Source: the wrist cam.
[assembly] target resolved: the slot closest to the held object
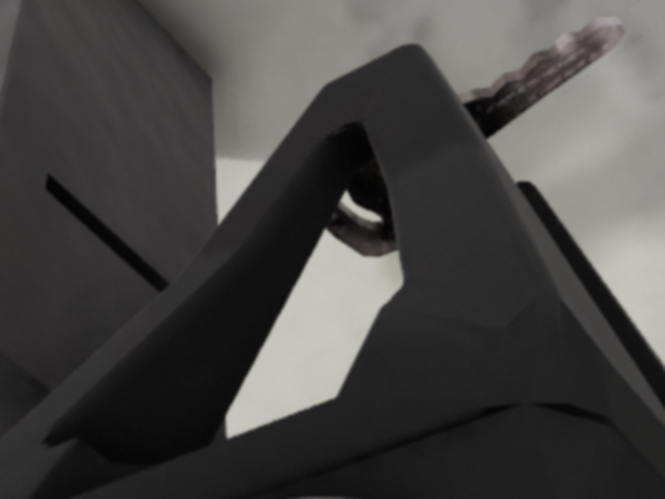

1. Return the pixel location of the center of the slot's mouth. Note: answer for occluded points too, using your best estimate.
(112, 240)
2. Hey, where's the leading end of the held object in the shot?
(319, 221)
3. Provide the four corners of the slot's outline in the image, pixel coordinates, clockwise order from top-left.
(47, 172), (173, 287), (173, 304), (45, 189)
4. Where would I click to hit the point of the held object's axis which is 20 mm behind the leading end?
(447, 137)
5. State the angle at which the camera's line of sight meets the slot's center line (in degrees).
64.0
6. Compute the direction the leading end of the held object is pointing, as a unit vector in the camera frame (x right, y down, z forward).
[-0.81, 0.55, 0.19]
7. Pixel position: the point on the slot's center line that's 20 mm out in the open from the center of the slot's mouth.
(231, 164)
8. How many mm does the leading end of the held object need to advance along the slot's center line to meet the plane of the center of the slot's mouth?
26.5 mm
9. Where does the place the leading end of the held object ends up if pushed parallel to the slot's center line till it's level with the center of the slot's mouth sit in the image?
(158, 320)
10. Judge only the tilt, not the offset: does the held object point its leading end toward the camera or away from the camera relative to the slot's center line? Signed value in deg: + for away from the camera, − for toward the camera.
-1.1
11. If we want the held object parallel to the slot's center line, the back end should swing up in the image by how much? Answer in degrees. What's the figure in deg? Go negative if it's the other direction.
-1.4
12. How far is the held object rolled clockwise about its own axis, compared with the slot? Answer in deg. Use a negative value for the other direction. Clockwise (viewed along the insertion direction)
-0.7
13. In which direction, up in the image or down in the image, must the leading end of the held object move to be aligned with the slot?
Up
